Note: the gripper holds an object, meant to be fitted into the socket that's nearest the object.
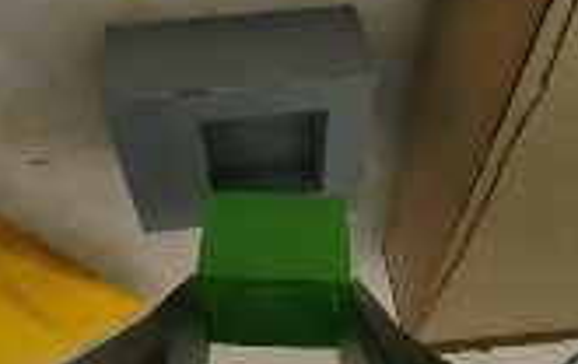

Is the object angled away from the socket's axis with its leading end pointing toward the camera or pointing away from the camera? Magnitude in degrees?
Away, 1.2 degrees

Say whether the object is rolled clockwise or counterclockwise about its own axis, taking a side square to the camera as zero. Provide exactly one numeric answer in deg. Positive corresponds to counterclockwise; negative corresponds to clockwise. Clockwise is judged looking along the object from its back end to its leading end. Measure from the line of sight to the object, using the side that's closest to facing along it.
0.3

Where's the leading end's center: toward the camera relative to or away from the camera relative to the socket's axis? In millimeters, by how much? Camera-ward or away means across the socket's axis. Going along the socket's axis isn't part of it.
Toward, 2.6 mm

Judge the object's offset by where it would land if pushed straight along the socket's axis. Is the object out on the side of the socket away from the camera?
No

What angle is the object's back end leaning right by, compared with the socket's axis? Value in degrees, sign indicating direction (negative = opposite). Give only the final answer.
-8.5
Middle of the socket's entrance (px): (264, 160)
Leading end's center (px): (276, 233)
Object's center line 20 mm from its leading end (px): (273, 307)
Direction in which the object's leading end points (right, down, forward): [0.04, -0.78, 0.62]
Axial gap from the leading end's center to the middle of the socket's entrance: 26.6 mm
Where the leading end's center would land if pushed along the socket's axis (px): (264, 153)
